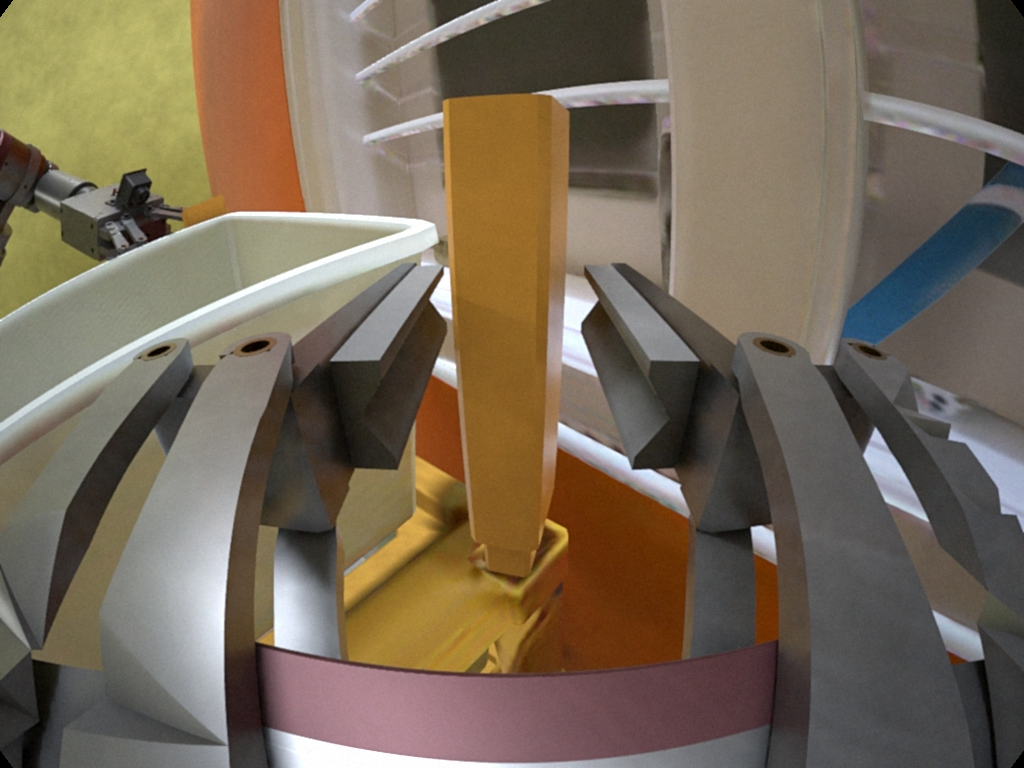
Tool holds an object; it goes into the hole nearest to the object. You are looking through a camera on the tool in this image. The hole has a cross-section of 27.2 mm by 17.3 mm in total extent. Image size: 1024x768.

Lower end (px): [515, 546]
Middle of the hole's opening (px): [517, 546]
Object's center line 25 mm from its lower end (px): [514, 499]
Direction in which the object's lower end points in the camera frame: [0.01, 0.87, 0.49]
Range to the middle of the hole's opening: 17.2 cm
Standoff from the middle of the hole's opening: 6.3 mm
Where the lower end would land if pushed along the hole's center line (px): [516, 556]
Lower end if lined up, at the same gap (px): [516, 536]

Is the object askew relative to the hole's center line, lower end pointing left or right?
Left

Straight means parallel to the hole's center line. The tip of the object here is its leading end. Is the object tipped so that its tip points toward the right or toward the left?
Its tip points toward the left.

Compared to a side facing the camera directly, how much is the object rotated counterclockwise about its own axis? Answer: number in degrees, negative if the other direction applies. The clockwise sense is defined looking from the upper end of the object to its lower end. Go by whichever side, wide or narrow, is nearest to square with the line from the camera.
-14

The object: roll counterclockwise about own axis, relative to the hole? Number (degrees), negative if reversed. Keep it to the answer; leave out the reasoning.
26

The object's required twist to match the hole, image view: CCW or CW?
CW

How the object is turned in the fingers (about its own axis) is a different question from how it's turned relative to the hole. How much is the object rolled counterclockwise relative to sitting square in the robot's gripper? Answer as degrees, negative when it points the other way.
-14

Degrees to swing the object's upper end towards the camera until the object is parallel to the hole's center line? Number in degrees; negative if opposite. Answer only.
1

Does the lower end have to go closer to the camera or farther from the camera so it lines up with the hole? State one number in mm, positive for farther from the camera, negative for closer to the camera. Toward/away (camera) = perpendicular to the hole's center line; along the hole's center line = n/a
5.0
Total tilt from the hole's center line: 5°
